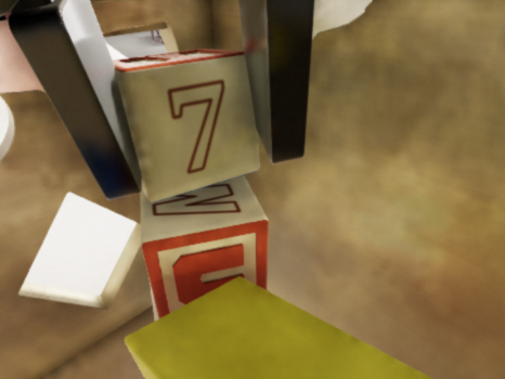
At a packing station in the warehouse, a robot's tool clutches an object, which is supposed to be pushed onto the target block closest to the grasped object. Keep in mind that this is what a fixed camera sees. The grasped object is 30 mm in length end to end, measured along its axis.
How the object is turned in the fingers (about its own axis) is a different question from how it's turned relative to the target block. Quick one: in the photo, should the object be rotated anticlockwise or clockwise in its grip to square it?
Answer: It should be rotated clockwise in its grip.

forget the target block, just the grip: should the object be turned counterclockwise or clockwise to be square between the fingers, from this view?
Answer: clockwise

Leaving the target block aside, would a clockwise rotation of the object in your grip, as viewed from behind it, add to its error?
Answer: No

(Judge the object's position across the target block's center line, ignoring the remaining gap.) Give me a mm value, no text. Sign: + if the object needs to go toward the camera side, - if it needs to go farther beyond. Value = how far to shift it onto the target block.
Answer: 9.7

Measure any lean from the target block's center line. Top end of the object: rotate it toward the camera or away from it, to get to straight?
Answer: Toward

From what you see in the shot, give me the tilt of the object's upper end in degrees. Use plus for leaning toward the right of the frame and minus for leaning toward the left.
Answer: -2°

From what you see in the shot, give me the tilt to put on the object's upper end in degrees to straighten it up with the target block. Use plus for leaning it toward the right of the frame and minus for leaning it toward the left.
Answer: 2°

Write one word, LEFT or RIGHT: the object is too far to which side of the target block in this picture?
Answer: LEFT

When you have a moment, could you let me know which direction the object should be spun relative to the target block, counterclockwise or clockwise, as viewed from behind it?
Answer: Clockwise
